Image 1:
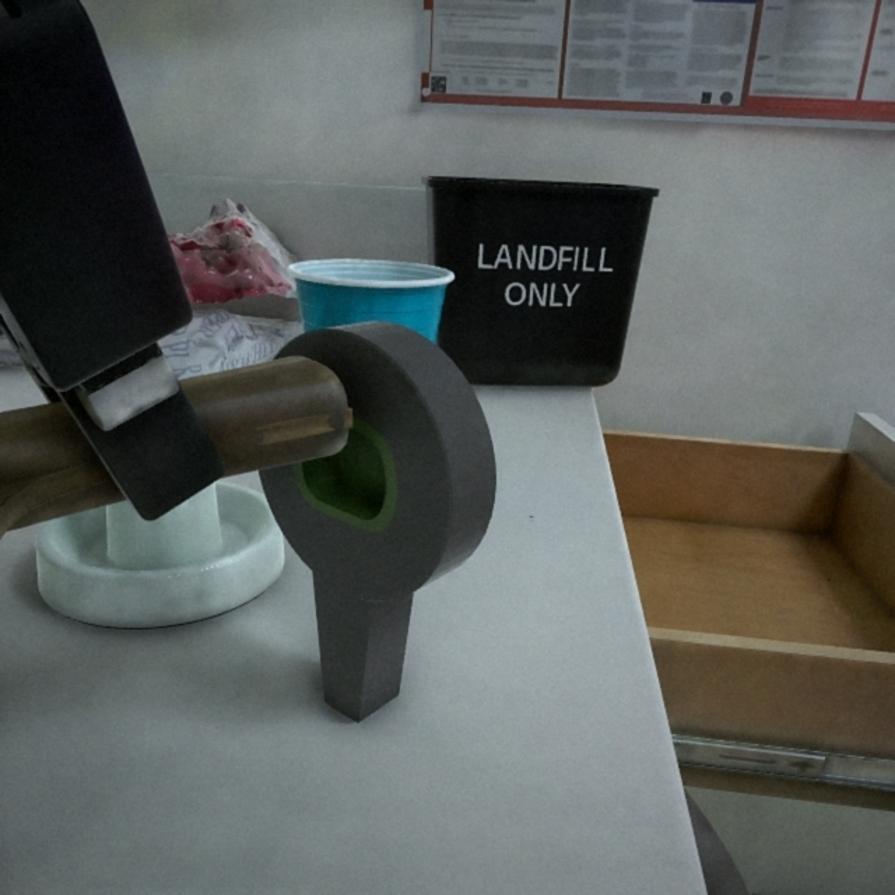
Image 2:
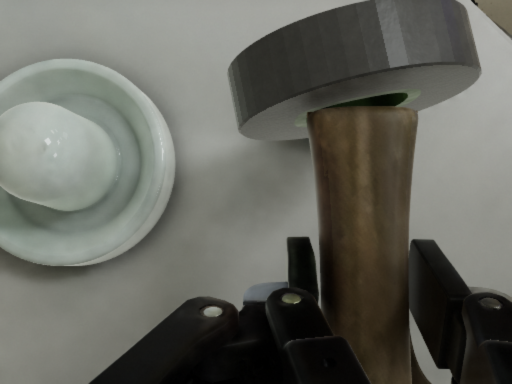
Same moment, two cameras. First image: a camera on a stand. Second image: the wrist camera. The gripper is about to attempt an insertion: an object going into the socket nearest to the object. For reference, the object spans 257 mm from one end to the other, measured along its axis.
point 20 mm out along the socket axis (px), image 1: x=289, y=488
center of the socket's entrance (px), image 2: x=355, y=109

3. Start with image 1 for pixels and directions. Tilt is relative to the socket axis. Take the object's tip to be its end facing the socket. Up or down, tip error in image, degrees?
Down 2°

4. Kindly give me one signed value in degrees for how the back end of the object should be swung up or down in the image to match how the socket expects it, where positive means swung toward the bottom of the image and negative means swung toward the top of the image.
+2°
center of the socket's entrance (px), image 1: x=341, y=470

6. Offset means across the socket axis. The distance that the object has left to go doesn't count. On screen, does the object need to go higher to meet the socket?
No

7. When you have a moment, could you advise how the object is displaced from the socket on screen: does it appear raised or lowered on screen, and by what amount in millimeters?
Raised, 20.3 mm
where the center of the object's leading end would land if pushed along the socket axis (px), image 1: x=334, y=399

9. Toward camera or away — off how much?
6.4 mm toward the camera.

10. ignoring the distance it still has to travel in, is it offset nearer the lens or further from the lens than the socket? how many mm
nearer the lens, 6.4 mm
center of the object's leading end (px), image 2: x=361, y=112
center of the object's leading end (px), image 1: x=320, y=403

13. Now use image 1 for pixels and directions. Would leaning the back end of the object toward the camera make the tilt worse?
No
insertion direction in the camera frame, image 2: [-0.19, -0.98, 0.09]
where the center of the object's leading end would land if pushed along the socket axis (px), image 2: x=357, y=94
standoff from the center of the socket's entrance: 5.7 mm
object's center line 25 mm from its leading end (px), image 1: x=239, y=421
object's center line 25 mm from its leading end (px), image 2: x=362, y=192
